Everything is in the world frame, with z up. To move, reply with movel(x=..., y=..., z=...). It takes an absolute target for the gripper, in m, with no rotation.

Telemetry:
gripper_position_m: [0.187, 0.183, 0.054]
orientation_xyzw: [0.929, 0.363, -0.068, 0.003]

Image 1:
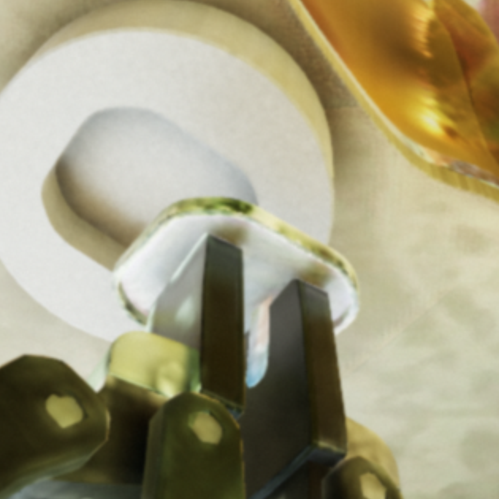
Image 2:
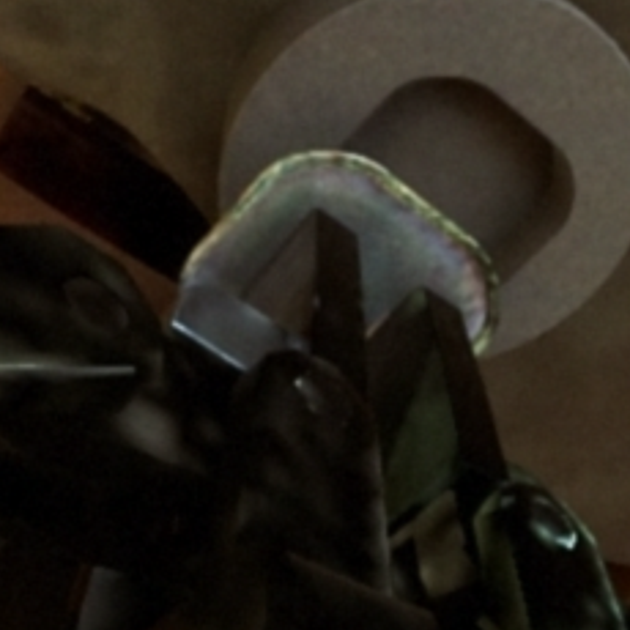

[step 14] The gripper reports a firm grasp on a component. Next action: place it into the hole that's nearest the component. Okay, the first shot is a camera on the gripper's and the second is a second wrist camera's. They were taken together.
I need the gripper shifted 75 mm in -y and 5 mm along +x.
movel(x=0.192, y=0.108, z=0.054)

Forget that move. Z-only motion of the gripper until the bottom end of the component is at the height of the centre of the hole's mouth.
movel(x=0.187, y=0.183, z=0.025)
